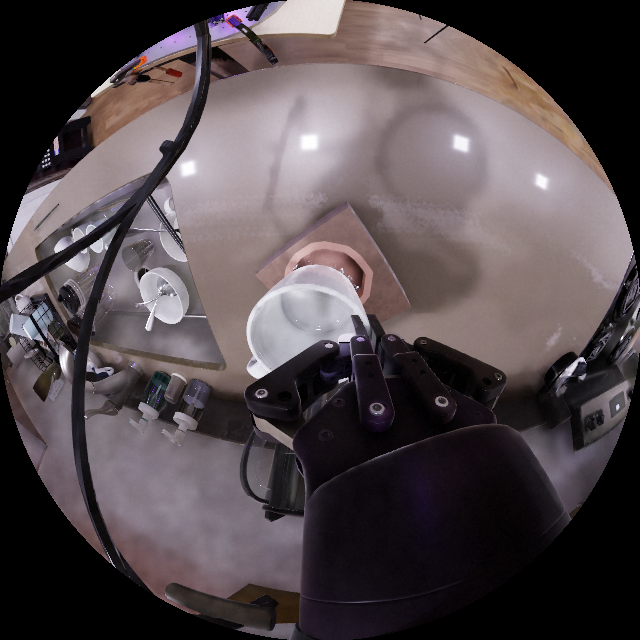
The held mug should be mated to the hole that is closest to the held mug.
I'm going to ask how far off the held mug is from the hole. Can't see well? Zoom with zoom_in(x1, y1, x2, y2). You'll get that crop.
zoom_in(260, 200, 440, 380)
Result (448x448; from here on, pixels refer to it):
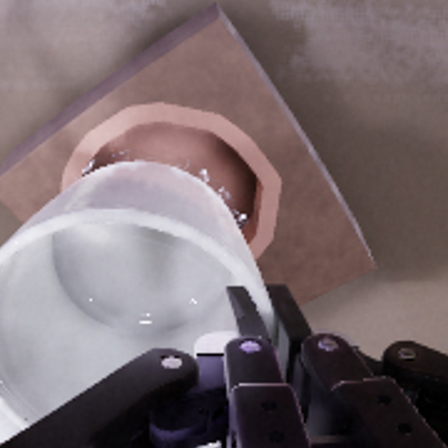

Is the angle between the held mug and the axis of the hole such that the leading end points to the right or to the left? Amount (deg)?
1.3° right

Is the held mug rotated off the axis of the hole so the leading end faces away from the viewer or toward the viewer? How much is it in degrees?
7.8° away

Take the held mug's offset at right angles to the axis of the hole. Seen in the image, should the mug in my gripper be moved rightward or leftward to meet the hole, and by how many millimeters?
Rightward, 8.3 mm

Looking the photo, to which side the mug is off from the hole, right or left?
Left

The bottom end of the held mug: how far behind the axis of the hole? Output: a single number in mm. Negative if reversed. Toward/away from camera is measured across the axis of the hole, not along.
-0.1

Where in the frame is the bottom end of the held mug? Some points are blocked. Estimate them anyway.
[144, 250]

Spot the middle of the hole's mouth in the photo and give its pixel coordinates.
[169, 210]

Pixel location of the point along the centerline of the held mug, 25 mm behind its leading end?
[137, 281]

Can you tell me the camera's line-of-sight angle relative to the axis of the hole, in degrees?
30.0

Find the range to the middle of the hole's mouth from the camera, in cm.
24.0 cm

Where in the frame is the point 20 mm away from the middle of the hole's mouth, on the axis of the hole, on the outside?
[167, 234]

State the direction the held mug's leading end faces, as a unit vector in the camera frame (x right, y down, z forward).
[0.08, -0.52, 0.85]

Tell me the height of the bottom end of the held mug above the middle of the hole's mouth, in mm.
32.9

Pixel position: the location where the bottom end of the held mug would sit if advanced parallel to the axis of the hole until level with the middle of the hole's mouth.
[150, 207]
